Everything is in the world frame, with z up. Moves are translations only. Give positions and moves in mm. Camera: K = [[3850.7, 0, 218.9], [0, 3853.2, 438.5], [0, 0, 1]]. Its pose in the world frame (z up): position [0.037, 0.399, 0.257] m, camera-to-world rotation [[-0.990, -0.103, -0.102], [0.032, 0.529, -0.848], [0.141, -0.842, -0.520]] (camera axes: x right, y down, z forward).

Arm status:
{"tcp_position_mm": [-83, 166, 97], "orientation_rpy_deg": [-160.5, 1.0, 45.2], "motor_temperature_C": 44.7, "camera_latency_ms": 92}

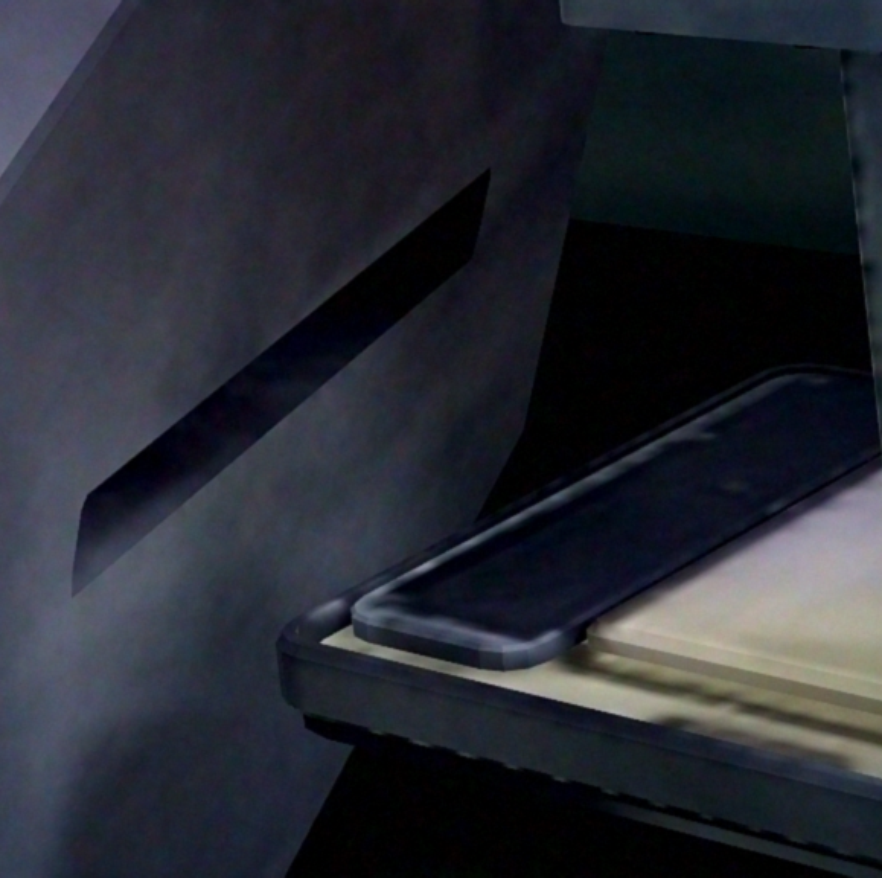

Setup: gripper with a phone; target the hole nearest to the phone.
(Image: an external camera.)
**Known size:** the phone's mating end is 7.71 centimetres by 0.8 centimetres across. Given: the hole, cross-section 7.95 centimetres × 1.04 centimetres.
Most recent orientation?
[-160.5, 1.0, 45.2]
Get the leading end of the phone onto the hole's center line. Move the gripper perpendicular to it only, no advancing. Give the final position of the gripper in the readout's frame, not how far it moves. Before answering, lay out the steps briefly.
Now at [-83, 166, 97]
Move by [1, 1, 7]
x: -83 + 1 = -82
y: 166 + 1 = 167
z: 97 + 7 = 104
Answer: [-82, 167, 104]
